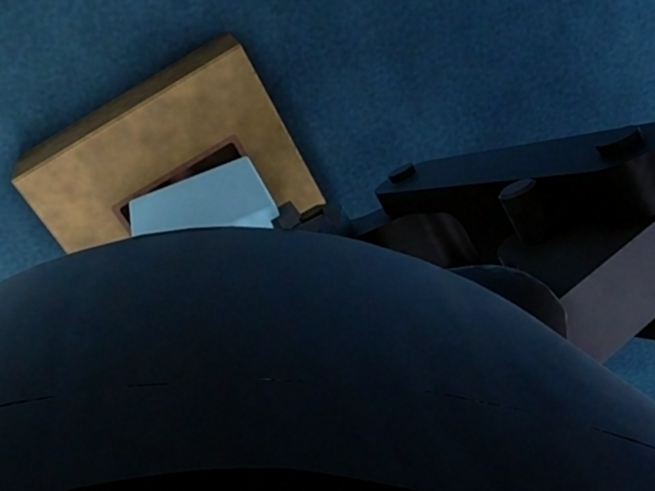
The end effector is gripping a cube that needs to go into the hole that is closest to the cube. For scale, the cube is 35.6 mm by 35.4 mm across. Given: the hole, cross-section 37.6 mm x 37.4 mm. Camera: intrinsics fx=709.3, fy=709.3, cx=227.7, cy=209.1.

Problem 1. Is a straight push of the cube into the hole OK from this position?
No. Turn the cube 9.8° counterclockwise, as seen from its back end. Then slide it straight in.
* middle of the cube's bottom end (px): (209, 230)
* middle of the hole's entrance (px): (207, 225)
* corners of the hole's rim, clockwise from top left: (118, 208), (232, 141), (290, 240), (184, 302)
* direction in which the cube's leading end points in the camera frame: [-0.16, -0.39, 0.91]
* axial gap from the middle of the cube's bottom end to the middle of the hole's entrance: 3.8 mm
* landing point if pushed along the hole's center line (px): (207, 225)
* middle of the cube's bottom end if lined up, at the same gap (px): (209, 230)
